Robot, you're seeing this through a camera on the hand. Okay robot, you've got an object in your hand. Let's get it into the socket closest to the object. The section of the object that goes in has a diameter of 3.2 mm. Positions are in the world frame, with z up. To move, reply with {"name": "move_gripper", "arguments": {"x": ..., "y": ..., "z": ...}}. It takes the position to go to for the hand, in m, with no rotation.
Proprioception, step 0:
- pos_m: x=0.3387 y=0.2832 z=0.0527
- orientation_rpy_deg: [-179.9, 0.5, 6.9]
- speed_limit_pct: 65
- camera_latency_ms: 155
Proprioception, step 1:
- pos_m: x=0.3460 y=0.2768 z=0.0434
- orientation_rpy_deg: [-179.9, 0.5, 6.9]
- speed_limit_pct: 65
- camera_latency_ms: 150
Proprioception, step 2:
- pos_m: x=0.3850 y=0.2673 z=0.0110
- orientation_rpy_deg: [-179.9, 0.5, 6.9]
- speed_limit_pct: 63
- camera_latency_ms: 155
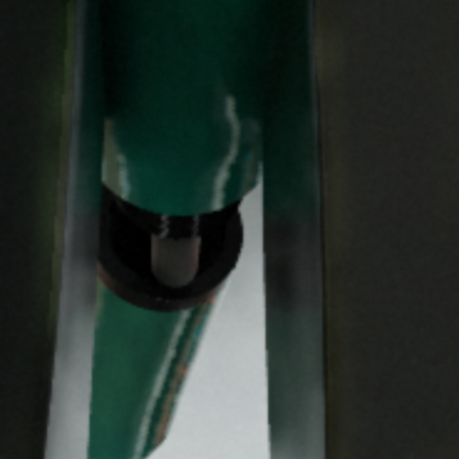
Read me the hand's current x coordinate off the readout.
0.3850 m
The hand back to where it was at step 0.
{"name": "move_gripper", "arguments": {"x": 0.3387, "y": 0.2832, "z": 0.0527}}
